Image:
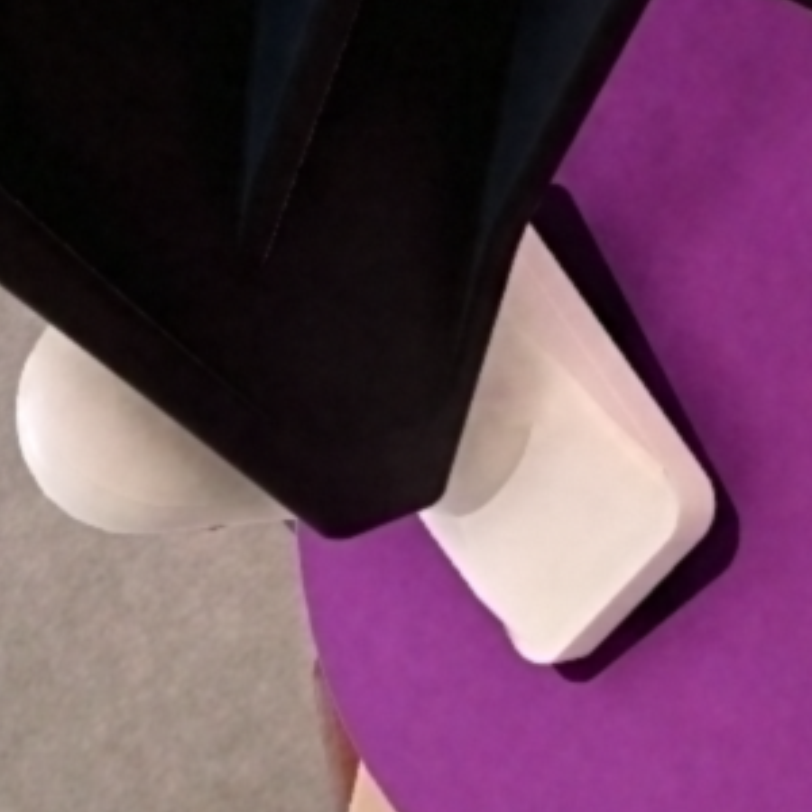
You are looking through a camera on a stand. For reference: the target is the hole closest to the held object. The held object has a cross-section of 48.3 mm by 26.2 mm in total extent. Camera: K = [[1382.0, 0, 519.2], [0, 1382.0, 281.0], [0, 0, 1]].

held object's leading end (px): (528, 402)
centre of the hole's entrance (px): (561, 419)
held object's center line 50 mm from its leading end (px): (83, 409)
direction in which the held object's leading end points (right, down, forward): [0.70, 0.05, 0.72]
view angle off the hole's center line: 45 deg
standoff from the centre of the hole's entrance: 5.3 mm
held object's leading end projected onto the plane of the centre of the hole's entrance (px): (563, 408)
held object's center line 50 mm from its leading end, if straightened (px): (78, 323)

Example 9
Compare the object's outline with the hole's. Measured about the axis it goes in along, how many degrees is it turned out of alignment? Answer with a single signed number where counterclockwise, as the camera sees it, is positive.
+4 degrees

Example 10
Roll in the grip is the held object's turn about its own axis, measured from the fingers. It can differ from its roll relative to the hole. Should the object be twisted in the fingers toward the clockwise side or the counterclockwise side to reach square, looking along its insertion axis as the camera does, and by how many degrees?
the counterclockwise side, 22 degrees

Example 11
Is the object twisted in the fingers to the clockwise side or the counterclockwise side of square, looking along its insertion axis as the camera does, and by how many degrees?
the clockwise side, 22 degrees

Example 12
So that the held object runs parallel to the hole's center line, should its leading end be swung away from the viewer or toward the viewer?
toward

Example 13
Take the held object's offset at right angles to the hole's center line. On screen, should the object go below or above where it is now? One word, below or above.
below

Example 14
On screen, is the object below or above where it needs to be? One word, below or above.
above

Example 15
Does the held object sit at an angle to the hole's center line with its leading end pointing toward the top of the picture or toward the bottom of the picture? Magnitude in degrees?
up, 7 deg

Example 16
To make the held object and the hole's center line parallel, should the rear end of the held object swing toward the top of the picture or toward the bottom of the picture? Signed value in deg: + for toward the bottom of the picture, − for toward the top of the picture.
-7
